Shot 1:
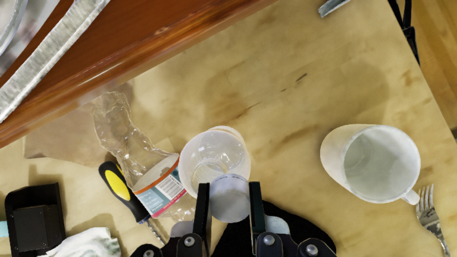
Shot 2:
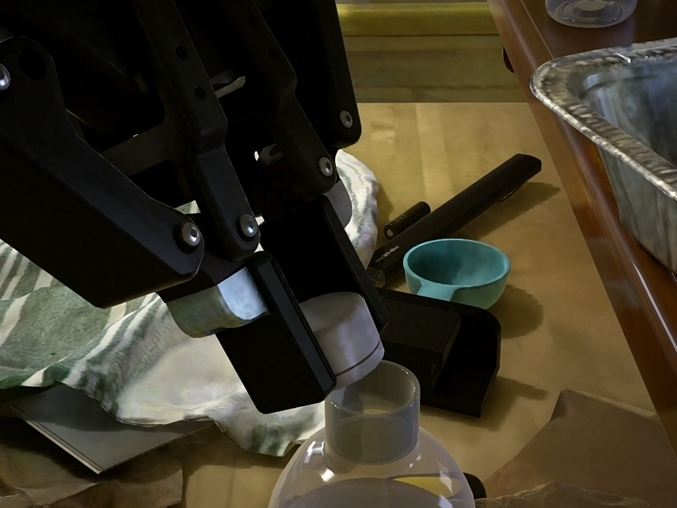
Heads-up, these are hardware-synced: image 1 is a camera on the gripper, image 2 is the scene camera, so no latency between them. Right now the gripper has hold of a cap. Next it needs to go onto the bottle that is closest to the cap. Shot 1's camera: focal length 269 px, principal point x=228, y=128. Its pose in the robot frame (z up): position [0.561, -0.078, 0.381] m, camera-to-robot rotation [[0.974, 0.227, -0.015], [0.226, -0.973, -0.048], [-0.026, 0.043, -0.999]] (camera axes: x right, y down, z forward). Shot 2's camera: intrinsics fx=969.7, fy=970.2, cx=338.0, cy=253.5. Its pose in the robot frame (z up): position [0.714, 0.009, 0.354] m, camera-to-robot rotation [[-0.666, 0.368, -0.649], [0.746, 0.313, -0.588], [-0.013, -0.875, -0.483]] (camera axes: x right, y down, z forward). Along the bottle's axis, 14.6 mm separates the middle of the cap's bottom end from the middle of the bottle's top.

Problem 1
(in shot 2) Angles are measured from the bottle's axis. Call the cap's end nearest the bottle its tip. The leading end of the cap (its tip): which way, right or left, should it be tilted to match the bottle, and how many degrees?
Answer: Left, 19°
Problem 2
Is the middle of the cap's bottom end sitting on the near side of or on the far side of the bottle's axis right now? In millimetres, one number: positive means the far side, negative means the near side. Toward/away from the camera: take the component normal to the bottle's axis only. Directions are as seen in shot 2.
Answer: -12
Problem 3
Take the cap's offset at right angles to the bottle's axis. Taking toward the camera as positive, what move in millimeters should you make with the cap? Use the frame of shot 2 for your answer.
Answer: -12 mm
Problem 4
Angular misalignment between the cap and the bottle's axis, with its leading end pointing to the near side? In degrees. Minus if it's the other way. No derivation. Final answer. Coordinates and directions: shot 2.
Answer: 11
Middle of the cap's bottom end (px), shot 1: x=230, y=190
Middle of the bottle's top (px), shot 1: x=208, y=180
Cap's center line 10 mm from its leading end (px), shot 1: x=230, y=200
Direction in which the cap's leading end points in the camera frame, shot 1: [0.03, -0.42, 0.91]
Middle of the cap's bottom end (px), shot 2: x=335, y=368
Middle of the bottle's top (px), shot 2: x=372, y=386
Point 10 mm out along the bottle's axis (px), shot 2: x=372, y=355
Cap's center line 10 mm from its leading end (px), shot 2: x=321, y=333
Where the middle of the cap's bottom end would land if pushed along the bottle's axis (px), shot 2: x=335, y=415
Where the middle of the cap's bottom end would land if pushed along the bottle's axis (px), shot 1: x=230, y=184
